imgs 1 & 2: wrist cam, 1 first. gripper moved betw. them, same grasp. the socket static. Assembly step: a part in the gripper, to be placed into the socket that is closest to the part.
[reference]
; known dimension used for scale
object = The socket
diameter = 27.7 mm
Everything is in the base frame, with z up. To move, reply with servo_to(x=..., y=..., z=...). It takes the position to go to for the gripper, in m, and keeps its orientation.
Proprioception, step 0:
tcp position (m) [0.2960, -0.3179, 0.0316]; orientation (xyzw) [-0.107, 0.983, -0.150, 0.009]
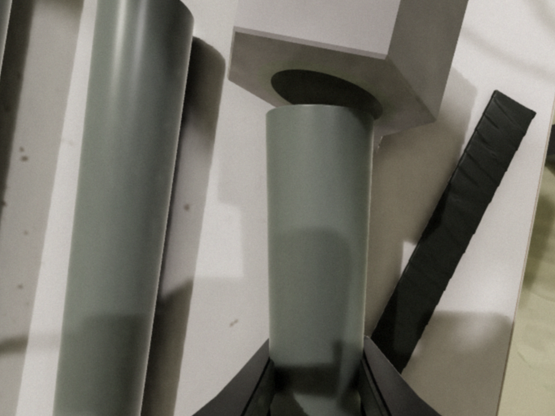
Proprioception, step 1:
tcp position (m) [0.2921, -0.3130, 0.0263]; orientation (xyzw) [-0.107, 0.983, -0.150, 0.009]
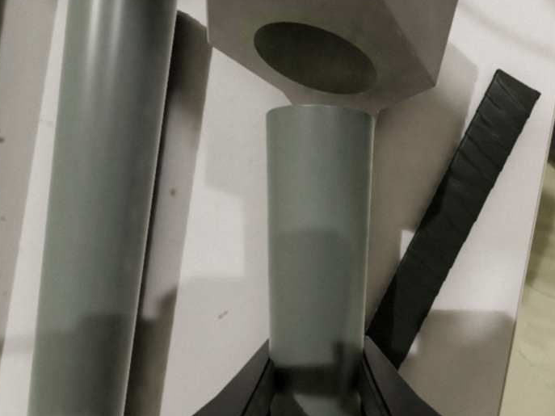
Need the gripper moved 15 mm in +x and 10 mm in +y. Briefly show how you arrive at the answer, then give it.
Now at [0.2921, -0.3130, 0.0263]
Move by [0.0150, 0.0100, 0.0000]
x: 0.2921 + 0.0150 = 0.3071
y: -0.3130 + 0.0100 = -0.3030
z: 0.0263 + 0.0000 = 0.0263
Answer: servo_to(x=0.3071, y=-0.3030, z=0.0263)
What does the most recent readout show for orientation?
[-0.107, 0.983, -0.150, 0.009]
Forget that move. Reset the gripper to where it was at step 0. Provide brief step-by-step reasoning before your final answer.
Now at [0.2921, -0.3130, 0.0263]
Move by [0.0039, -0.0049, 0.0053]
x: 0.2921 + 0.0039 = 0.2960
y: -0.3130 - 0.0049 = -0.3179
z: 0.0263 + 0.0053 = 0.0316
Answer: servo_to(x=0.2960, y=-0.3179, z=0.0316)
